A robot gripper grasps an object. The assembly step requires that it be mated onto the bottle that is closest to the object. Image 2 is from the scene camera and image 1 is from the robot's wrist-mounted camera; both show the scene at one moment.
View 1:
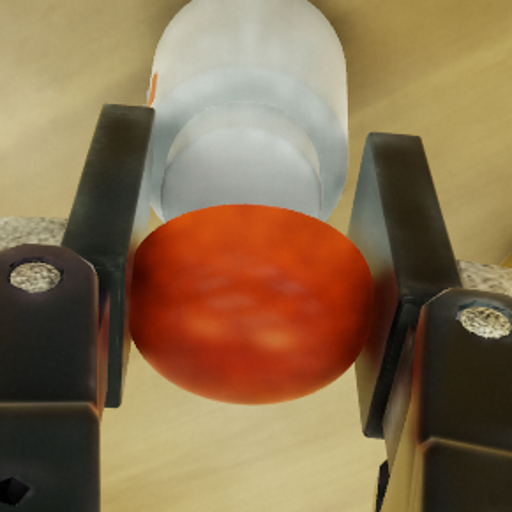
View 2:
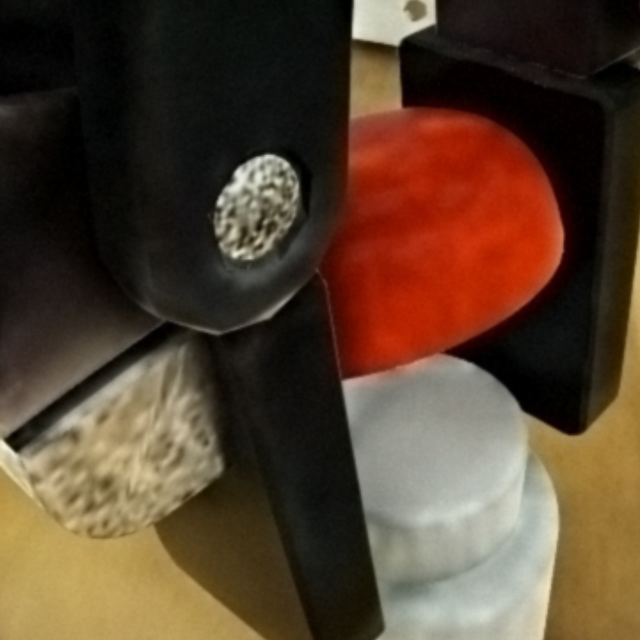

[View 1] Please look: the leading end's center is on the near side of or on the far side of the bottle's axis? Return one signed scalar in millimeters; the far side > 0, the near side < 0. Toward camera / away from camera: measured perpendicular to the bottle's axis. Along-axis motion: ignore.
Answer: 2.2
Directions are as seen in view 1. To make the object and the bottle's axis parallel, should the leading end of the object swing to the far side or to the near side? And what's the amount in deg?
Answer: 20 deg to the far side
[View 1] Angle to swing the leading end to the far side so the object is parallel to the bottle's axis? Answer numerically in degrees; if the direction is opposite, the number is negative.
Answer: 20
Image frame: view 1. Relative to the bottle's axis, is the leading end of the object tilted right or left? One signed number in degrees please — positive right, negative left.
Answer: 0
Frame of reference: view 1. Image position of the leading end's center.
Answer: (249, 284)
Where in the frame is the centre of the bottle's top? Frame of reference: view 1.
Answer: (240, 204)
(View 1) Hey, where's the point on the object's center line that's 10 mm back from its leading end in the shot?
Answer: (245, 352)
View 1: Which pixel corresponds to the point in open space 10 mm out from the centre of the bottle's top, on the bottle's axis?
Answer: (237, 239)
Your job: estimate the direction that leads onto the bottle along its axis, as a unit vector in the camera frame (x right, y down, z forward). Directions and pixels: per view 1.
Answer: [0.07, -0.51, 0.86]
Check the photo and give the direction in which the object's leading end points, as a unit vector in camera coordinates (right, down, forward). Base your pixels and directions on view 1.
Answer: [0.08, -0.77, 0.63]
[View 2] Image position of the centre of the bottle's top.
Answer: (412, 426)
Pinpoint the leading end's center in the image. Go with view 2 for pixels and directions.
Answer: (379, 280)
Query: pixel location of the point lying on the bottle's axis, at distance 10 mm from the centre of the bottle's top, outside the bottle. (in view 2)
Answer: (413, 347)
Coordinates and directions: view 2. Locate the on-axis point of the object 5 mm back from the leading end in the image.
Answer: (362, 223)
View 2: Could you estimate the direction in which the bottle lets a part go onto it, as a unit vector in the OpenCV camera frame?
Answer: [-0.08, 0.64, 0.76]
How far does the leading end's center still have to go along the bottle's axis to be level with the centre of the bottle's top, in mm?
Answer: 17.2 mm
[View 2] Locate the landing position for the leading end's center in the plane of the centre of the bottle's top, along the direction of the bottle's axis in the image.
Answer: (382, 426)
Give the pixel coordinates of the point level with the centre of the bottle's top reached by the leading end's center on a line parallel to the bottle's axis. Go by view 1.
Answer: (251, 219)
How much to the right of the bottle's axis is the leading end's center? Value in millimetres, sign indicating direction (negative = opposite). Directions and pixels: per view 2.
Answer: -2.8
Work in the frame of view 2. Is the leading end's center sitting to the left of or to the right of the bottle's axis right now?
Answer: Left
